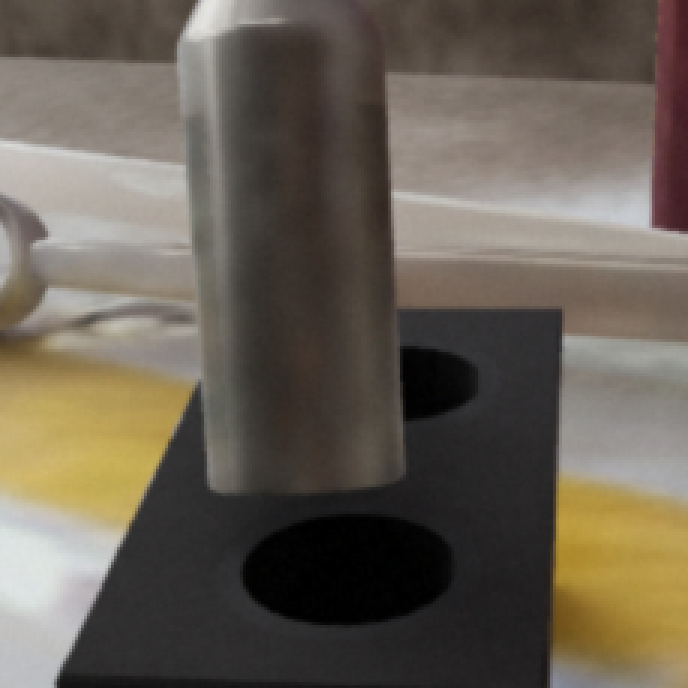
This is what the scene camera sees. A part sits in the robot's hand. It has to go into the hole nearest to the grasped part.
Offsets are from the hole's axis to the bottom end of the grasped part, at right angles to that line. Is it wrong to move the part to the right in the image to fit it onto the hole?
No
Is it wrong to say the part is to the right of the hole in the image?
Yes
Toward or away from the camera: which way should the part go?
Toward the camera
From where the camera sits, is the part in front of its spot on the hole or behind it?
behind
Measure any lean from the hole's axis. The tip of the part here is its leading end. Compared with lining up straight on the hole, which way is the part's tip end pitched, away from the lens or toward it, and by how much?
Toward the lens, 22°
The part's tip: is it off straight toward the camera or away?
Toward, by 22°.
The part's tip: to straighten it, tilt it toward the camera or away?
Away, by 22°.
